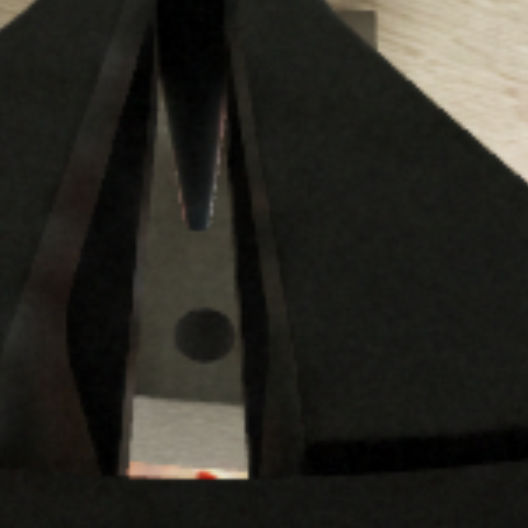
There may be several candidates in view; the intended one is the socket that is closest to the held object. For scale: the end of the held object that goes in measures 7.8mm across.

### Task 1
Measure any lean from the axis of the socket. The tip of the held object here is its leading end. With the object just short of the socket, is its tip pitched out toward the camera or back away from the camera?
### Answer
Out toward the camera

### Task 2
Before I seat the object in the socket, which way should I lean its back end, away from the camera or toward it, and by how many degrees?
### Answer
Toward the camera, by 21 degrees.

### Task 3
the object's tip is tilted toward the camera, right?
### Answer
yes
